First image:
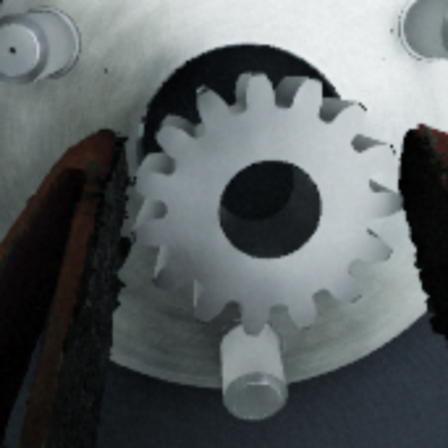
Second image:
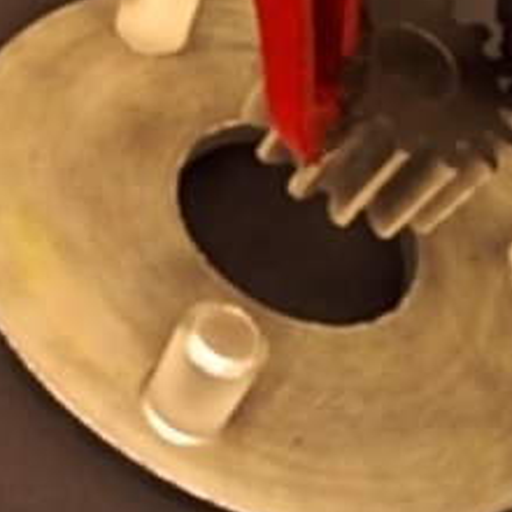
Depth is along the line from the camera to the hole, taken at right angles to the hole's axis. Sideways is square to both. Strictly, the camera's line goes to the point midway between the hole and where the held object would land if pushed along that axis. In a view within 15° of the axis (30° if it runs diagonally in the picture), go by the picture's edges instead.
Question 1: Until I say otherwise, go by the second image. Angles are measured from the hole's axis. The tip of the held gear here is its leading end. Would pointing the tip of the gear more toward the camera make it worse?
No
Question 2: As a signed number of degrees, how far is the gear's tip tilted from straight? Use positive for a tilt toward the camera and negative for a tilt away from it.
-4°
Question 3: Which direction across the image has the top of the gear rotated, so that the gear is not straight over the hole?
Right
